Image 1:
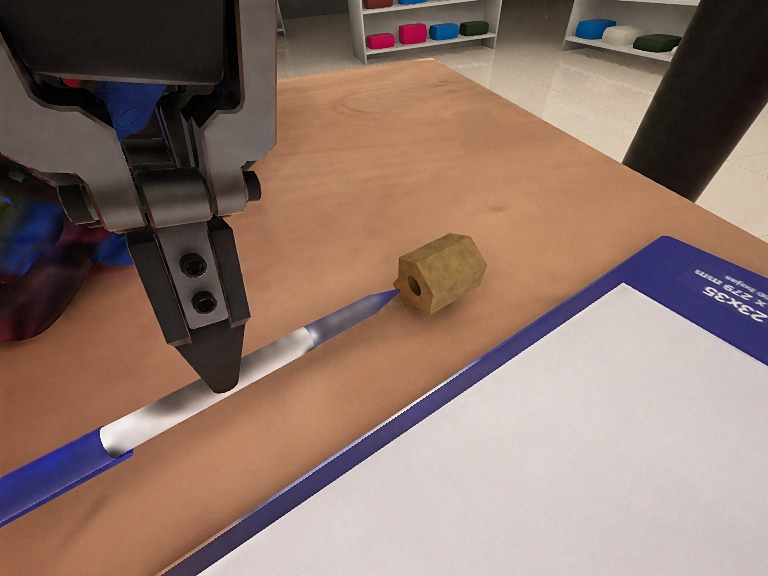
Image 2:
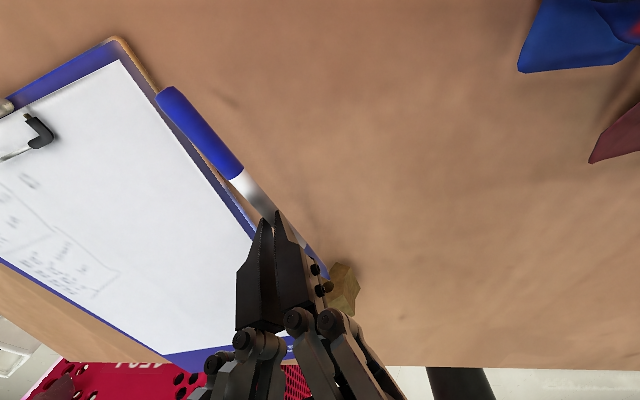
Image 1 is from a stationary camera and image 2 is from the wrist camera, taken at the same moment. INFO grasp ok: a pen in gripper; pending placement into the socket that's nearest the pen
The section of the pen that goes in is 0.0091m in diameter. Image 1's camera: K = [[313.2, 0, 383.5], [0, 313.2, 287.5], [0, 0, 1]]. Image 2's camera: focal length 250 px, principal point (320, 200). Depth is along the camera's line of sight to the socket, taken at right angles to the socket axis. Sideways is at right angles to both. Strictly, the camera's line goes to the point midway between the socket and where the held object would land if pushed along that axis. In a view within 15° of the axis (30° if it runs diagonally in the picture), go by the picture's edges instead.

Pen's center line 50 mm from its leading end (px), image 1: (302, 340)
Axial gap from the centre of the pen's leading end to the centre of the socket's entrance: 5.7 mm
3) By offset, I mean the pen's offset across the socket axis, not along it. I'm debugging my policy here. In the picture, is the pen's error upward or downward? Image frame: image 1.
Upward
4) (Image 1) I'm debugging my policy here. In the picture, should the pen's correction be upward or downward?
Downward
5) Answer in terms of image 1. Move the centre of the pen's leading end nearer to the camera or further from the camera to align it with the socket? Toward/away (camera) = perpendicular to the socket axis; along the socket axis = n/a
Nearer
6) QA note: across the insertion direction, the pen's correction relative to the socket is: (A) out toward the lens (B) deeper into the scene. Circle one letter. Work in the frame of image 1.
A
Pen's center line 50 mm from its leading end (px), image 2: (298, 243)
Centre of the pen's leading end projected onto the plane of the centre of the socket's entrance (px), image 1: (409, 284)
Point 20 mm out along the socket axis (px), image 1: (377, 305)
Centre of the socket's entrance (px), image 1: (414, 285)
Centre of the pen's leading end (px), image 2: (329, 279)
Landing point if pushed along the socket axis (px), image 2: (332, 283)
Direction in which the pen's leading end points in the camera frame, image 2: [0.44, 0.66, 0.61]
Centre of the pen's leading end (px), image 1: (399, 289)
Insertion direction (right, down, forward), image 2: [0.36, 0.76, 0.55]
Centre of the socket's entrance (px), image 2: (327, 287)
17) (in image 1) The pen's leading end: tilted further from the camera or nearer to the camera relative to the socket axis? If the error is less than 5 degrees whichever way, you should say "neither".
Further
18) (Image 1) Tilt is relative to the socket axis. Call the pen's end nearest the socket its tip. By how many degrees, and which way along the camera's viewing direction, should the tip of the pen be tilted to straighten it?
7.9° toward the camera
